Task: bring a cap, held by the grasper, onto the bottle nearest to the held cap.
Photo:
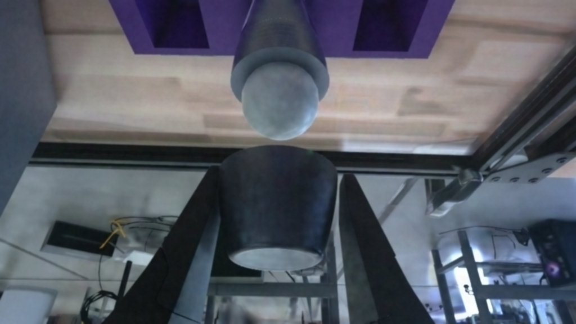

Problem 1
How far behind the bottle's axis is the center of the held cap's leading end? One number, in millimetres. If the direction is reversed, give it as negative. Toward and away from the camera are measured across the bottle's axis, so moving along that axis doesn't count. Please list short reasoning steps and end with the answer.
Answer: Leading end at (278, 177), bottle at (279, 132)
Gap along the axis ≈ 20.6 mm
Pushed straight on, it lands at (279, 134)
Its miss has a component of 2.3 px away from the viewer
Scale that way ≈ 1.46 px/mm
Offset = 2.3 / 1.46 = 1.6 mm
Answer: 1.6
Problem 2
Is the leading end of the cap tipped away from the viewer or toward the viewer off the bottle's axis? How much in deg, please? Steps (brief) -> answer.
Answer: If it were straight, the cap would be seen about 61° from end-on
It's seen about 61° from end-on
Its rear end leans 61 - 61 = 0°
Answer: 0°
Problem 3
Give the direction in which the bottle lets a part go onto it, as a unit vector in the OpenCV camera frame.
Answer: [0.01, -0.85, 0.53]
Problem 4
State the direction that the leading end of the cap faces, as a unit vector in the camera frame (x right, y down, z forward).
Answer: [0.02, -0.85, 0.52]
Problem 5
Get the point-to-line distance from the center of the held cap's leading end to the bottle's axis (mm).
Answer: 1.6
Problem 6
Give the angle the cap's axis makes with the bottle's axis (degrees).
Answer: 0
